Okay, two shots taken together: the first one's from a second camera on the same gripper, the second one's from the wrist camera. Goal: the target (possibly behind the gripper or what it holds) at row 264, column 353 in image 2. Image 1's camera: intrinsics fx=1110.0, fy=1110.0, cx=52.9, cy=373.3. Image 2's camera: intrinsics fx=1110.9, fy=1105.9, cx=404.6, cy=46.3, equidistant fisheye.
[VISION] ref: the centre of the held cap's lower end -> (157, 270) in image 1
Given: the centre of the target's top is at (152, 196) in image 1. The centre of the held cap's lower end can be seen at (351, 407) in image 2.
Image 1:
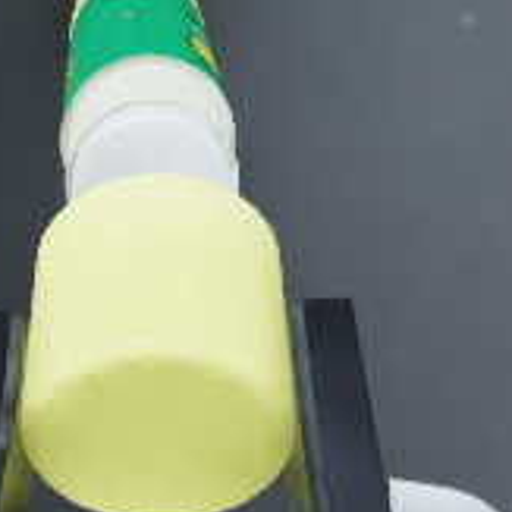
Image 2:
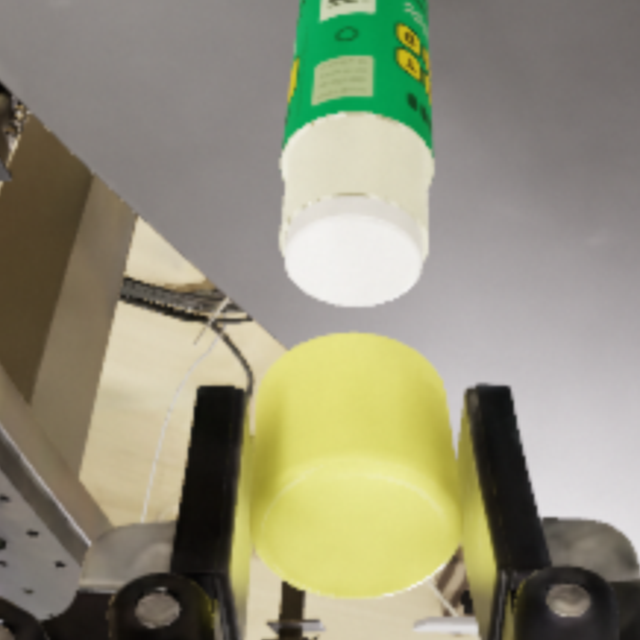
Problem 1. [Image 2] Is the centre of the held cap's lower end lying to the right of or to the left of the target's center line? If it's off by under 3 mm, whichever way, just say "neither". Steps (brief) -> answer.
Leading end at (351, 407), target at (353, 264)
Gap along the axis ≈ 29.9 mm
Pushed straight on, it lands at (356, 270)
Its miss has a component of 2.8 px to the right
Scale that way ≈ 5.6 px/mm
Offset = 2.8 / 5.6 = 0.5 mm
=> neither
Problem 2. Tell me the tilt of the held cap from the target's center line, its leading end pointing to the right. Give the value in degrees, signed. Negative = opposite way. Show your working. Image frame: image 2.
Leading end at (351, 407)
20 mm back along its center line: (355, 492)
If it were straight, that would be at (348, 514)
The difference has a component of 6.0 px to the right
At about 6.74 px/mm, that's 6.0 / 6.74 = 0.9 mm
Its rear end leans asin(0.9 / 20) = 3° that way, so its leading end points to the left
=> -3
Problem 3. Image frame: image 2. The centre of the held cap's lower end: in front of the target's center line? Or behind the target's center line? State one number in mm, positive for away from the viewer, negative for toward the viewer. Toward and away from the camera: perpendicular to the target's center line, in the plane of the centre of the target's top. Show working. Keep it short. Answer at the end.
Image 2: leading end at (351, 407), target at (353, 264)
Image 1: leading end at (157, 270), target at (152, 196)
Let g be the gap along the axis, d the offset away from image 2's camera, and s the offset to the right in image 2
s ≈ 0.5 mm
In image 2 it looks 23.5 mm out along the axis: 0.75 g + 0.66 d = 23.5
In image 1 it looks 9.5 mm out along the axis: 0.37 g - 0.93 d - 0.08 s = 9.5
Solving: g = 29.9 mm, d = 1.6 mm
=> 1.6
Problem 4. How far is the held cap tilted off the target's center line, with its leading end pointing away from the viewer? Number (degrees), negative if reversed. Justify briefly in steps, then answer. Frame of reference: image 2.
If it were straight, the held cap would be seen about 56° from end-on
It's seen about 40° from end-on
Its rear end leans 56 - 40 = 16° toward the viewer, so its leading end points away from the viewer
=> 16
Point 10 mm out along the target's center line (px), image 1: (154, 221)
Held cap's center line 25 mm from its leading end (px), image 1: (156, 417)
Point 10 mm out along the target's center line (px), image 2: (352, 308)
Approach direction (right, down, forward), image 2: [0.00, -0.61, 0.80]
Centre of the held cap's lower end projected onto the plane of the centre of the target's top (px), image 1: (148, 186)
